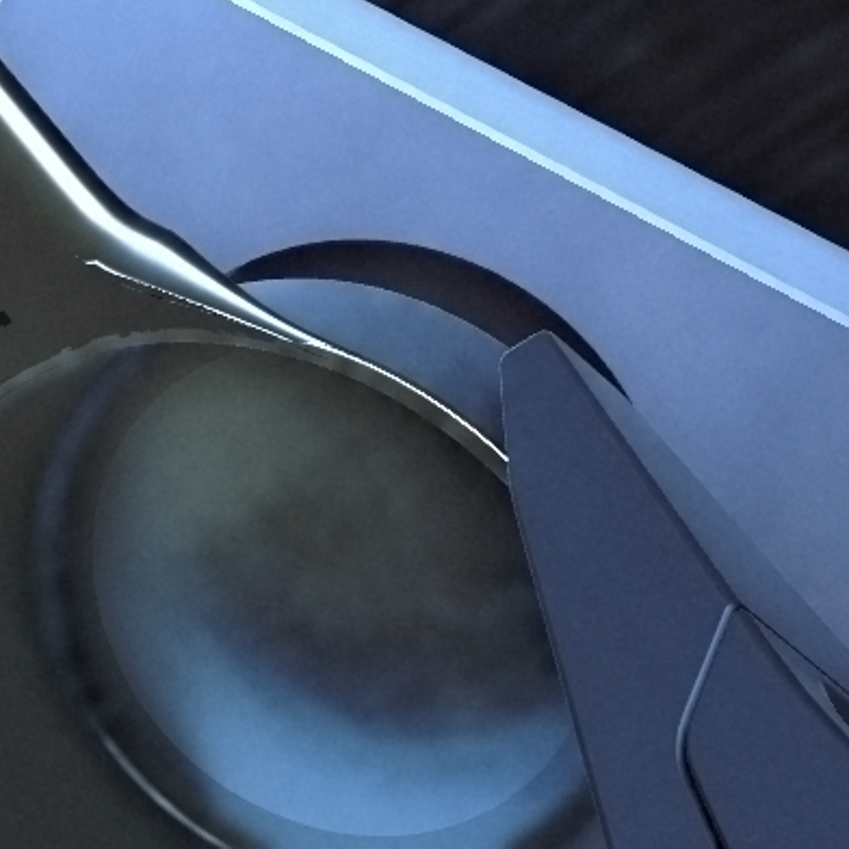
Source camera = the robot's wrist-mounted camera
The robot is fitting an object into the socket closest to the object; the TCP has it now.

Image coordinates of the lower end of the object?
(332, 591)
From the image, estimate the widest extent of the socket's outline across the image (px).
592 px
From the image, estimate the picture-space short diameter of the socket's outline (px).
536 px
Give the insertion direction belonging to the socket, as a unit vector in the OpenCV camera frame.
[0.34, -0.15, 0.93]
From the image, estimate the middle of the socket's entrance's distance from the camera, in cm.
18.1 cm
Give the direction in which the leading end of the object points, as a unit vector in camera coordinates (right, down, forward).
[0.39, -0.21, 0.90]
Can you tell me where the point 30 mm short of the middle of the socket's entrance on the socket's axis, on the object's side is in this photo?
(287, 635)
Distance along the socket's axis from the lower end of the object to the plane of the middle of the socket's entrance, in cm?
2.9 cm
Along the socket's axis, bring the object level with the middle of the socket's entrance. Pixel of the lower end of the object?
(405, 490)
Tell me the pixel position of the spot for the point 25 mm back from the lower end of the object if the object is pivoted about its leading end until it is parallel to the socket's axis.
(245, 712)
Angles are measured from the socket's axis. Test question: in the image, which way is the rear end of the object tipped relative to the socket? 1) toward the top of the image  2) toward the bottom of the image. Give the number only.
2
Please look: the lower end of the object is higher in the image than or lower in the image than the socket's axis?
higher
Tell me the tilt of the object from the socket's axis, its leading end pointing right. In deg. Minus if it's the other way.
3
